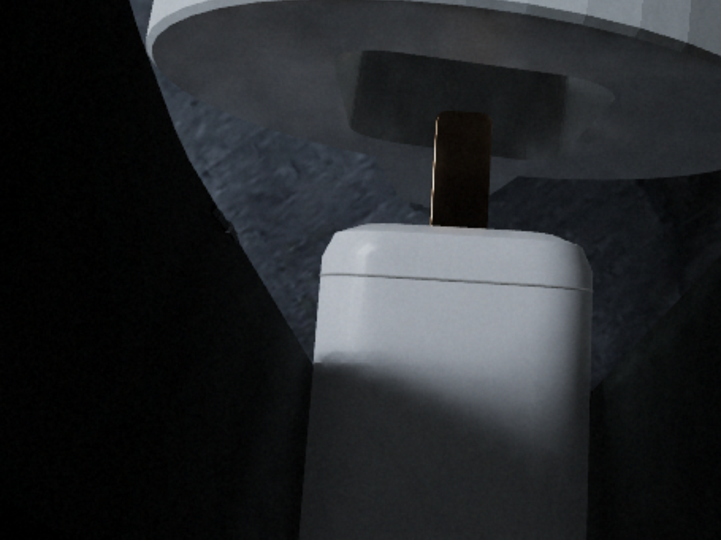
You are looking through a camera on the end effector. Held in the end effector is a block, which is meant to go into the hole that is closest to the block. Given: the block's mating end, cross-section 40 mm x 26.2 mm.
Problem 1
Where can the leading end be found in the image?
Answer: (463, 125)
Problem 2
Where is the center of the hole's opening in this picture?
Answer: (462, 115)
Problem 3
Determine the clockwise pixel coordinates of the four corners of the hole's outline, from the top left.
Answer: (328, 42), (629, 84), (552, 164), (352, 136)
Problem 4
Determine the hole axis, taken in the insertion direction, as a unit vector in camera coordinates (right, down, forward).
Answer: [0.13, -0.97, 0.19]
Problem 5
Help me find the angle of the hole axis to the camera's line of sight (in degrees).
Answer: 76°
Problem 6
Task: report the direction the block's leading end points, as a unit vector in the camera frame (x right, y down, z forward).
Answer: [0.06, -0.98, 0.19]
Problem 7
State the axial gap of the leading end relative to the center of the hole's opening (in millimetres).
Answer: 2 mm
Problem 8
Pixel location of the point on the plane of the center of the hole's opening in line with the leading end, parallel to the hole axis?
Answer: (465, 112)
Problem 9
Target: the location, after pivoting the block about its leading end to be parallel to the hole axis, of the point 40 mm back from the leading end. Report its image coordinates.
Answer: (416, 484)
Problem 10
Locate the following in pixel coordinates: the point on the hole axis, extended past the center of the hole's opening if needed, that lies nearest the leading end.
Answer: (461, 128)
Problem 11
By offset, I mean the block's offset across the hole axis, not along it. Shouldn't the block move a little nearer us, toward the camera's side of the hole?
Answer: No
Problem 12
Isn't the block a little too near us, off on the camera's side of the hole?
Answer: Yes
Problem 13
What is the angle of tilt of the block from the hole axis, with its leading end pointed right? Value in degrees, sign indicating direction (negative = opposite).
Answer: -4
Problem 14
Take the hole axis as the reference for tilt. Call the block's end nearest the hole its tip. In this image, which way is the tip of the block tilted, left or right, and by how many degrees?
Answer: Left, 4 degrees
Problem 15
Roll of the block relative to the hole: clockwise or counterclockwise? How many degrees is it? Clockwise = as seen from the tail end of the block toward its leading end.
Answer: Counterclockwise, 3°
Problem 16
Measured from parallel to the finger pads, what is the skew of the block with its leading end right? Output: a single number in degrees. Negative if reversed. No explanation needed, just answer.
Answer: 0
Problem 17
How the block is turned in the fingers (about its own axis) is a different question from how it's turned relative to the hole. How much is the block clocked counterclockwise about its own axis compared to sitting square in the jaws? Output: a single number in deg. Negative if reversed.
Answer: 0
